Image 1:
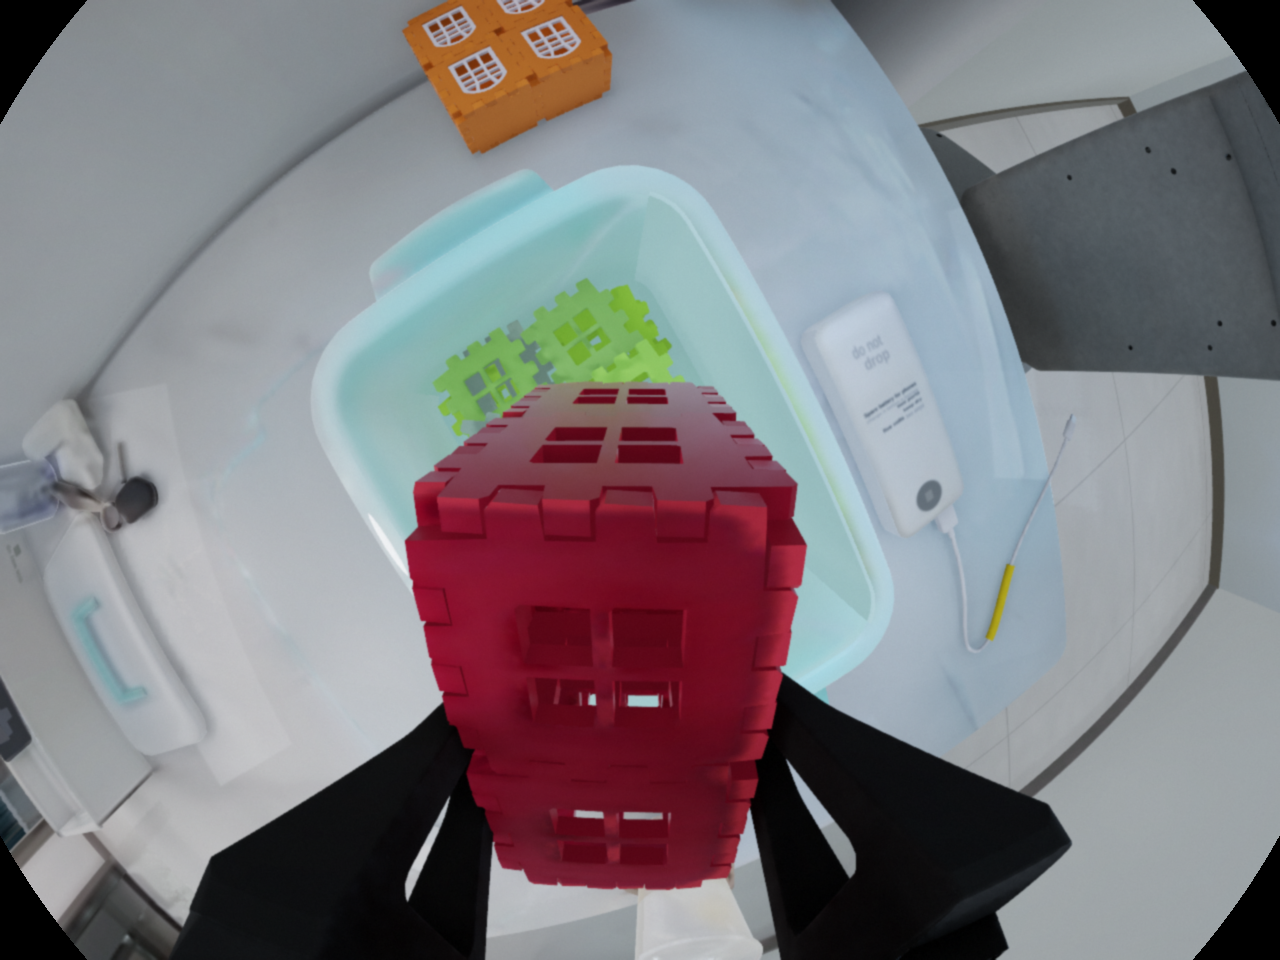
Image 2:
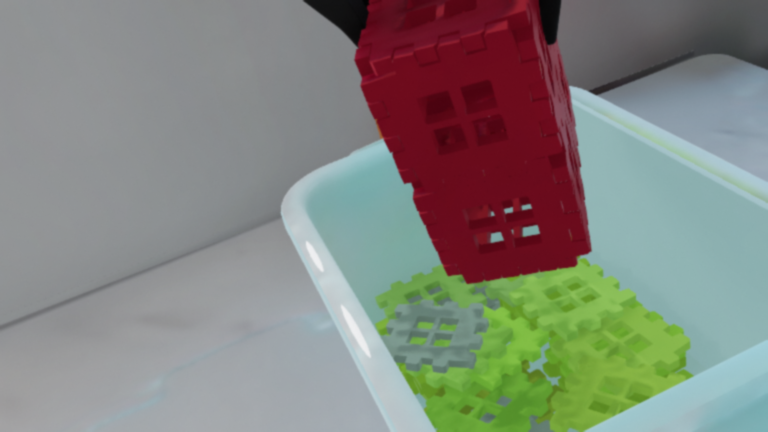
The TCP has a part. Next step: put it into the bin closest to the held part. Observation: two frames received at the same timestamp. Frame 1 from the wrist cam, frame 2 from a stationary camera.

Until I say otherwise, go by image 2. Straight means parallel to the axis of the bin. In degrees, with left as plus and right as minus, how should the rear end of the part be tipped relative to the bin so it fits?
-6°
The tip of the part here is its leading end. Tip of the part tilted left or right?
Right
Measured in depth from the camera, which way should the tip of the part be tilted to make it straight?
Toward the camera
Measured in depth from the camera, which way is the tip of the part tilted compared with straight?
Away from the camera
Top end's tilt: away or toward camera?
toward
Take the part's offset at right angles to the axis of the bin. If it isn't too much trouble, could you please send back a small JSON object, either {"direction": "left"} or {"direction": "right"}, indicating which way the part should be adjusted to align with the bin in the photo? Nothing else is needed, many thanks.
{"direction": "left"}
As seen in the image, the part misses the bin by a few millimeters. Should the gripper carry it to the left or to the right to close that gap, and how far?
To the left, 1.5 mm
